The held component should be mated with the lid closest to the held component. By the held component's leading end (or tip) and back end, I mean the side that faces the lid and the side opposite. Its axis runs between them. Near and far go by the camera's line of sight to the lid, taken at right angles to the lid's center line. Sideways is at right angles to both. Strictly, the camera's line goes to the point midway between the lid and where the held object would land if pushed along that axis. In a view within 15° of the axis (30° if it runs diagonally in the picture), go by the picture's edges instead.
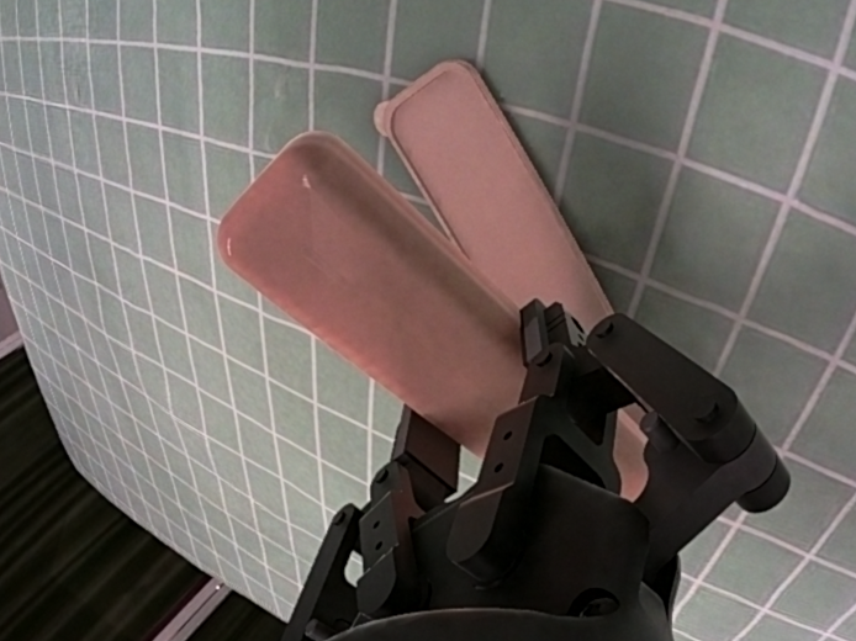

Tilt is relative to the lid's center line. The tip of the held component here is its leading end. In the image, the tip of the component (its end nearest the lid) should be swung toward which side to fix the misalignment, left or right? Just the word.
right
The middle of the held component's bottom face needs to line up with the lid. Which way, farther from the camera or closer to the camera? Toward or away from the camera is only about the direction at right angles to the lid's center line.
Closer
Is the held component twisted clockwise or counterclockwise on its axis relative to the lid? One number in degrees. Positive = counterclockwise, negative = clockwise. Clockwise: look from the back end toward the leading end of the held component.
6
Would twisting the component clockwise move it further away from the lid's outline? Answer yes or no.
No
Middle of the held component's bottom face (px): (486, 363)
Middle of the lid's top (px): (538, 299)
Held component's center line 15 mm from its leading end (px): (490, 391)
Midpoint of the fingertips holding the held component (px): (488, 374)
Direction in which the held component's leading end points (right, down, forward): [-0.12, -0.63, 0.77]
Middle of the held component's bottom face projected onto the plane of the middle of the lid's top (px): (537, 306)
